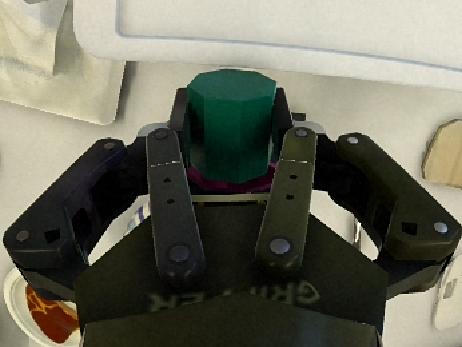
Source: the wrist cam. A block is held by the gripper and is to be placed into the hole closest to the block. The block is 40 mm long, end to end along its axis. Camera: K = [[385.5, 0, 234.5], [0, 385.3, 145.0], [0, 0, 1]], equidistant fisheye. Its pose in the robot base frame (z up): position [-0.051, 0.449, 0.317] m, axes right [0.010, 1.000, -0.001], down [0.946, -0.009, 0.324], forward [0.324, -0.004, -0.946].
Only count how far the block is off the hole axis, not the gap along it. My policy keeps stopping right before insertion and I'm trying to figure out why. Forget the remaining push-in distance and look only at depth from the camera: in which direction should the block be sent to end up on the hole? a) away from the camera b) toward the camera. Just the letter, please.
a
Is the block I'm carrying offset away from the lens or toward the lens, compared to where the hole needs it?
It's offset toward the lens.
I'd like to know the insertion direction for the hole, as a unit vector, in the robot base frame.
[1.00, -0.03, 0.00]
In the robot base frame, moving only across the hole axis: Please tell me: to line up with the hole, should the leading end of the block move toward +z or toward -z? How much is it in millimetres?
-z, 3.9 mm
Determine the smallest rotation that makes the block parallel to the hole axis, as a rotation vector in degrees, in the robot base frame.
[0, -12, 0]
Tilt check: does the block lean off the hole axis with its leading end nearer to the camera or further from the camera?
further
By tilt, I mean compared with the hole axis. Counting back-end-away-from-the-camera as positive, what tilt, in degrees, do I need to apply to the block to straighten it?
12 degrees
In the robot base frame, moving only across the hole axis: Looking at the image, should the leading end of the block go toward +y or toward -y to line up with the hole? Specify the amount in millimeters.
+y, 2.1 mm
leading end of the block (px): (231, 159)
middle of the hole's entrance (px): (235, 171)
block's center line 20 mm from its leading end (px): (232, 123)
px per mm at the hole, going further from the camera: 0.8
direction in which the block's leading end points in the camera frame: [-0.02, 0.86, 0.51]
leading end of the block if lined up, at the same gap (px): (235, 157)
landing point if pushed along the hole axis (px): (231, 174)
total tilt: 12°
